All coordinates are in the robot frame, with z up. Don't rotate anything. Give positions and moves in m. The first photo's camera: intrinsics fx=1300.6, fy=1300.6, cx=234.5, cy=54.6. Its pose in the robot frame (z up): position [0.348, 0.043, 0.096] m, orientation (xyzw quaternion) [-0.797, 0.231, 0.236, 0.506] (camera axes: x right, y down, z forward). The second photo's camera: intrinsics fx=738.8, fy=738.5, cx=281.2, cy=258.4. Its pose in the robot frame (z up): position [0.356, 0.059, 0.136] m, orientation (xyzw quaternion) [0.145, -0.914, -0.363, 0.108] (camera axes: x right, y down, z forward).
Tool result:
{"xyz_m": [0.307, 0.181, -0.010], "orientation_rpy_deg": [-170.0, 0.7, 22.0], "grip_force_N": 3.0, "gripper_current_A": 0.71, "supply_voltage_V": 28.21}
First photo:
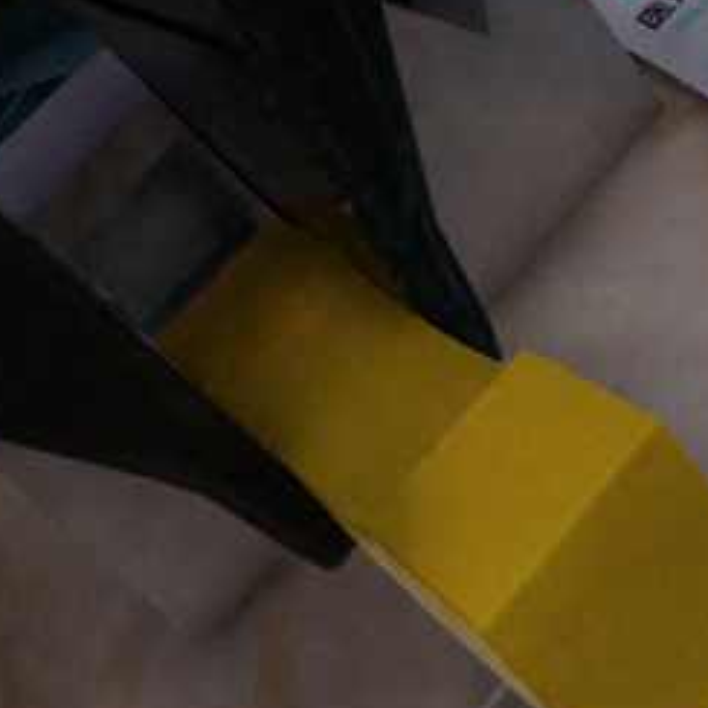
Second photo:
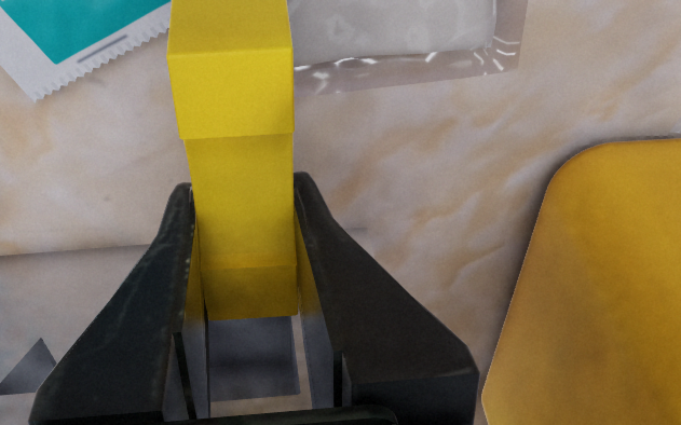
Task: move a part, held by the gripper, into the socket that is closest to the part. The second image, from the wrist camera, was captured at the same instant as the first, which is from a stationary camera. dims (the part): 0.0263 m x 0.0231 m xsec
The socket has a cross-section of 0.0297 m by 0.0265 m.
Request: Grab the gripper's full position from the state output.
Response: [0.307, 0.181, -0.010]

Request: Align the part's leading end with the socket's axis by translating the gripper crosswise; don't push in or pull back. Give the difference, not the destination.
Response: [0.002, 0.001, 0.006]

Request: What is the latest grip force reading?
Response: 3.0 N
